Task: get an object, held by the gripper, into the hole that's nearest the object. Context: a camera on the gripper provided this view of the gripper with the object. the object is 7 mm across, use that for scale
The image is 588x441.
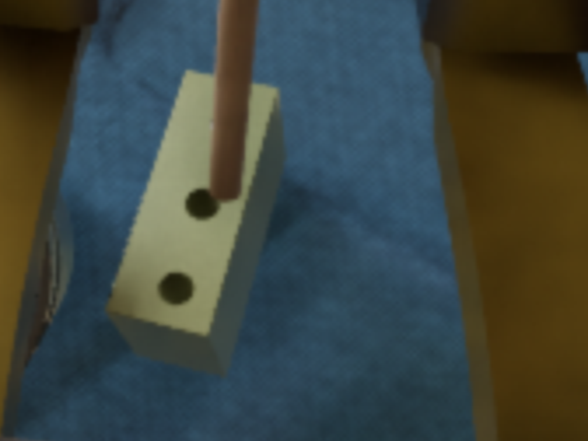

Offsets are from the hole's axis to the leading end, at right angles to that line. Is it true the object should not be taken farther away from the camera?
No
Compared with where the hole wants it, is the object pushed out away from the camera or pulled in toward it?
Pulled in
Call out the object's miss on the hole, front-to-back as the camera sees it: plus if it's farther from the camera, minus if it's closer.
-2 mm
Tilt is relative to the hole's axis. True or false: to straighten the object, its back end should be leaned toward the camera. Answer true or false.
true
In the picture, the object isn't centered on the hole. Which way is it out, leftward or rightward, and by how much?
Rightward, 5 mm
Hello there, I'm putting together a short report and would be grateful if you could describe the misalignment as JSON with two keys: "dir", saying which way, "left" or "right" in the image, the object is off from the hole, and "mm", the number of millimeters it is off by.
{"dir": "right", "mm": 5}
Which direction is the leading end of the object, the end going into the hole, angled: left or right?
left
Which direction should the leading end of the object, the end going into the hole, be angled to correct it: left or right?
right
